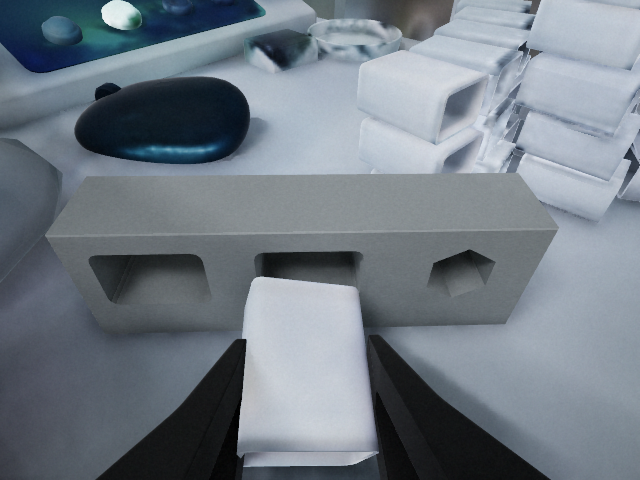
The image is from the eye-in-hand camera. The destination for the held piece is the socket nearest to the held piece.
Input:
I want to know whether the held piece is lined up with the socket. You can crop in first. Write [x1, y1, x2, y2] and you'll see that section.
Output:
[130, 110, 500, 480]
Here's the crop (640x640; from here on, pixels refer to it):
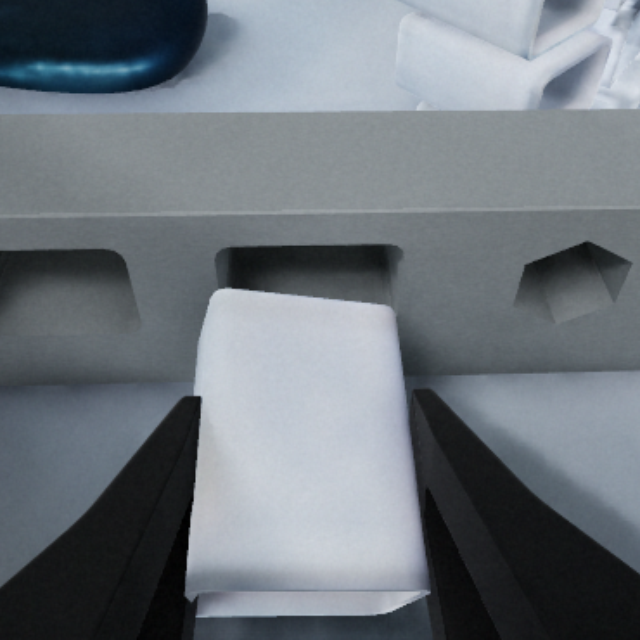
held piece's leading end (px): (294, 324)
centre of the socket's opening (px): (310, 290)
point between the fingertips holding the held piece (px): (307, 421)
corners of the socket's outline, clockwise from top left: (212, 246), (406, 243), (395, 327), (224, 331)
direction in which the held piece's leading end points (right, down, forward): [-0.04, -0.80, 0.60]
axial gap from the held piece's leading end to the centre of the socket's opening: 8.1 mm
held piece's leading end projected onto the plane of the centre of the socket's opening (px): (294, 292)
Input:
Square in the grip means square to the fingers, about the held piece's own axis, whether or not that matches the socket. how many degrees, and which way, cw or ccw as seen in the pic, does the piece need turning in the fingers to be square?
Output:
14.2° ccw
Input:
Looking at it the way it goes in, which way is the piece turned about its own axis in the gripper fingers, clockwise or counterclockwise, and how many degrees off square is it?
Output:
14.2° clockwise
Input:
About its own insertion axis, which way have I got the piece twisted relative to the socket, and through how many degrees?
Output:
Clockwise, through 14.3 degrees.
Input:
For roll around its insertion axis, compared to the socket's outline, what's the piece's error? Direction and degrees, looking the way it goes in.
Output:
Clockwise 14.3°
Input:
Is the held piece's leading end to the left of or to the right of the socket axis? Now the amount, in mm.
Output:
3.0 mm left
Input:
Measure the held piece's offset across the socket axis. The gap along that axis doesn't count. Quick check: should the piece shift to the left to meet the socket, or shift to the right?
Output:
It should shift to the right.
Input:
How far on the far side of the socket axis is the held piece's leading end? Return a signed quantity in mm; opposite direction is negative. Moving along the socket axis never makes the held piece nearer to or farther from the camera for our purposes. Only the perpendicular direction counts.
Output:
0.5
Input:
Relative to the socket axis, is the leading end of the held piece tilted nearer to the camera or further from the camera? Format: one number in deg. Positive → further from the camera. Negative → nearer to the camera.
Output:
-10.6
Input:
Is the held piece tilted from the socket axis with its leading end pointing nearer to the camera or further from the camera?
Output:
nearer
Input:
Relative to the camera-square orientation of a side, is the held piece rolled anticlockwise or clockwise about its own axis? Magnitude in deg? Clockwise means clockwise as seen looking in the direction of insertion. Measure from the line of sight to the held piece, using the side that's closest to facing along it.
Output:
13.9° clockwise
